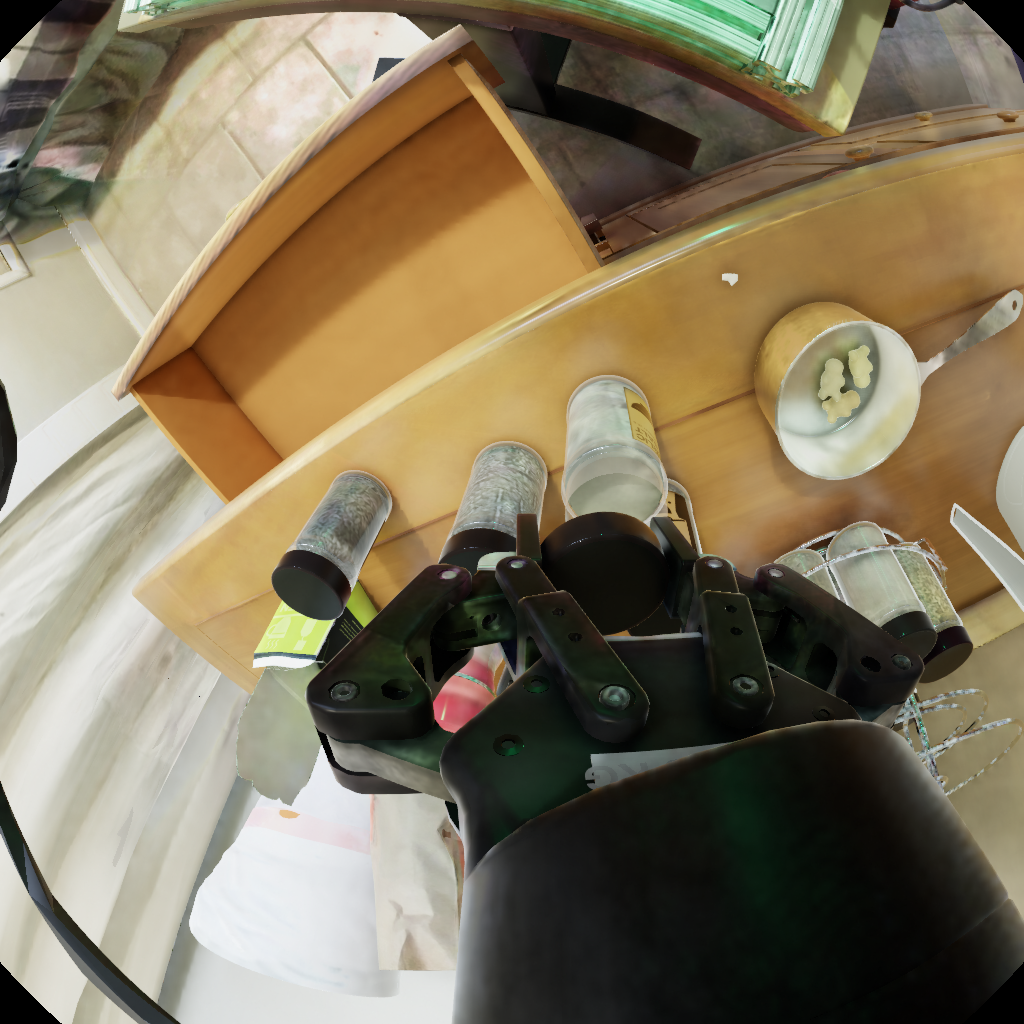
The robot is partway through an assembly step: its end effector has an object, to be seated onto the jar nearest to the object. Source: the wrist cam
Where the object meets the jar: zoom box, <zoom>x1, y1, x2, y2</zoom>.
<zoom>390, 380, 660, 650</zoom>
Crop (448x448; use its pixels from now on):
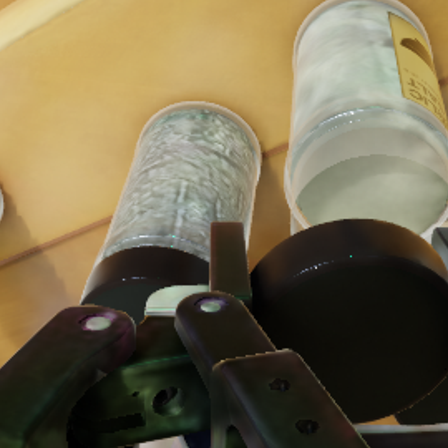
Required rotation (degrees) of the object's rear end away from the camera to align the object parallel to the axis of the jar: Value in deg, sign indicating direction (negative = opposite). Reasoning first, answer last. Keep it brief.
Leading end at (345,308)
10 mm back along its center line: (353,340)
If it were straight, that would be at (345,344)
The difference has a component of 3.3 px toward the camera
At about 3.38 px/mm, that's 3.3 / 3.38 = 1.0 mm
Its rear end leans asin(1.0 / 10) = 6° that way, so its leading end points away from the camera
=> 6
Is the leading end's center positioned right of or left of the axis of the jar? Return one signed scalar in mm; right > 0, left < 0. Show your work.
Leading end at (345,308), jar at (373,191)
Gap along the axis ≈ 38.5 mm
Pushed straight on, it lands at (344,196)
Its miss has a component of 28.9 px left
Scale that way ≈ 4.08 px/mm
Offset = 28.9 / 4.08 = 7.1 mm
=> -7.1
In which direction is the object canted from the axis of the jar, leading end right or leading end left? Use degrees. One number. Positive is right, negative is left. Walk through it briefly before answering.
Leading end at (345,308)
10 mm back along its center line: (353,340)
If it were straight, that would be at (345,344)
The difference has a component of 7.5 px right
At about 5.05 px/mm, that's 7.5 / 5.05 = 1.5 mm
Its rear end leans asin(1.5 / 10) = 9° that way, so its leading end points left
=> -9
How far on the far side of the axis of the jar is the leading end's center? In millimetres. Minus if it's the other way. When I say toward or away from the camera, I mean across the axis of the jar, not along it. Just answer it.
0.9
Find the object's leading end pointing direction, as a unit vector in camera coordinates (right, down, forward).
[0.00, -0.54, 0.84]
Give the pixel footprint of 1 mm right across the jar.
4.1
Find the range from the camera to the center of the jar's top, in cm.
19.1 cm
